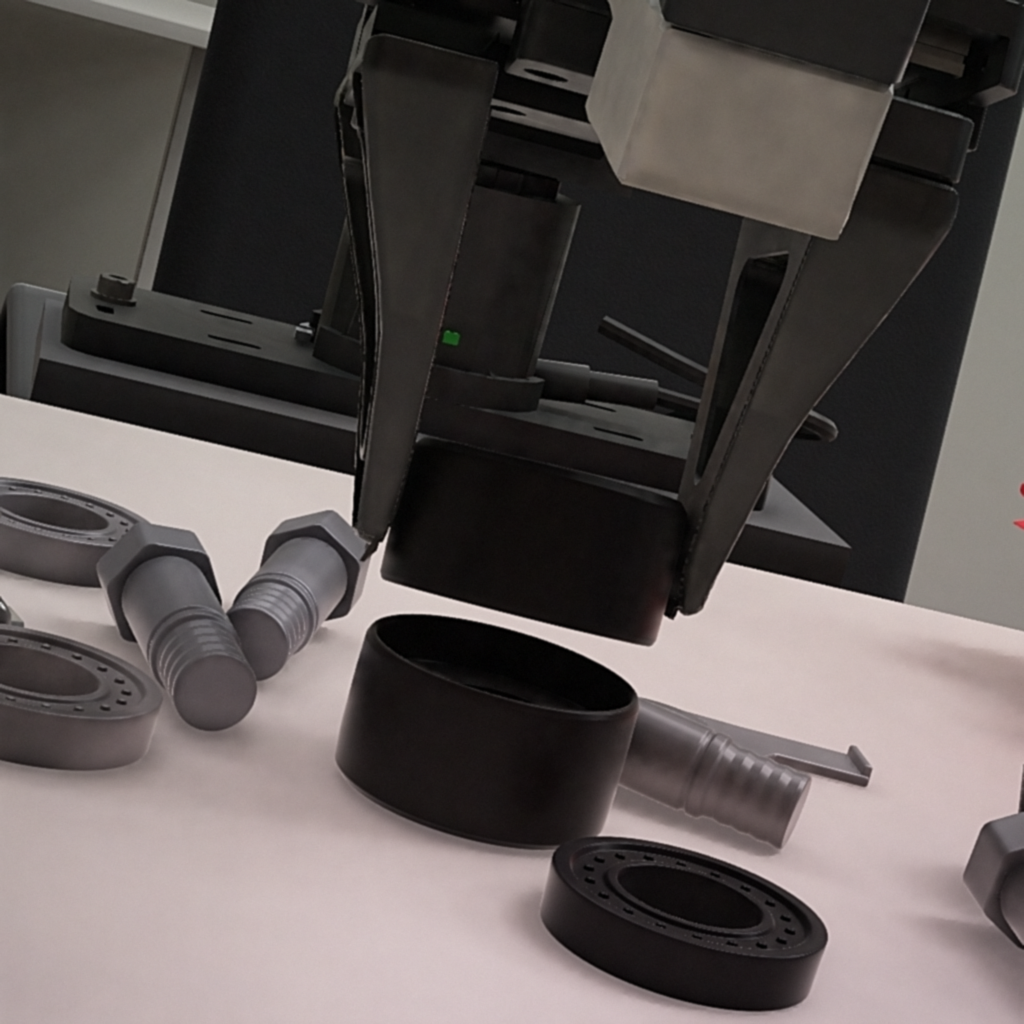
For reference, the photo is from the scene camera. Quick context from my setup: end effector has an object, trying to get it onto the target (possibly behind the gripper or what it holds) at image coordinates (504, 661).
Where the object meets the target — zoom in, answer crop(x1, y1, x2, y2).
crop(190, 360, 640, 810)
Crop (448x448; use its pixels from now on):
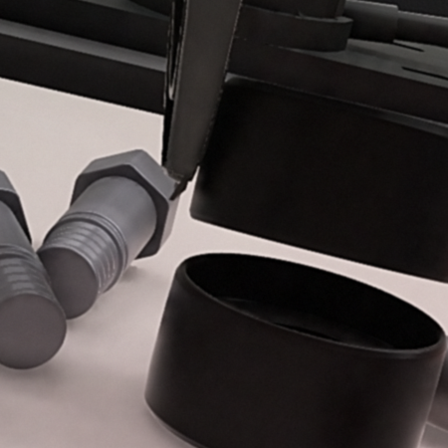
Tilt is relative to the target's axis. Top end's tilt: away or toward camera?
away
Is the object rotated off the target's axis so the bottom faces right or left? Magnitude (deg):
1 degree right
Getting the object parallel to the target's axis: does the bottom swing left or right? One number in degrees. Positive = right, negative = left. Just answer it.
-1
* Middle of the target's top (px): (313, 299)
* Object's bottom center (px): (324, 251)
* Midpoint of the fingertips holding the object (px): (334, 211)
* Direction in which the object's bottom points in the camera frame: [-0.24, 0.97, -0.02]
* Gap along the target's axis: 8.0 mm
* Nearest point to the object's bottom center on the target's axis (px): (326, 252)
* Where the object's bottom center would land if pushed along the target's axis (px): (311, 299)
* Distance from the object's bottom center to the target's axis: 0.3 mm
